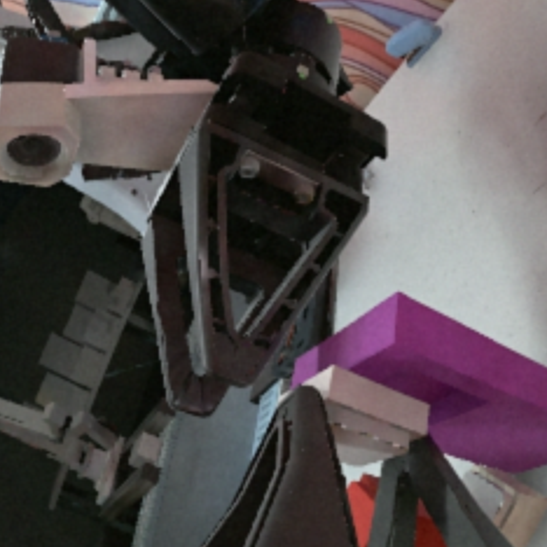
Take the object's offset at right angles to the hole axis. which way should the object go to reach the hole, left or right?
right
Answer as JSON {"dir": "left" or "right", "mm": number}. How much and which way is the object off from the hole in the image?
{"dir": "left", "mm": 18}
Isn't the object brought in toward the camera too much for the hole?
Yes
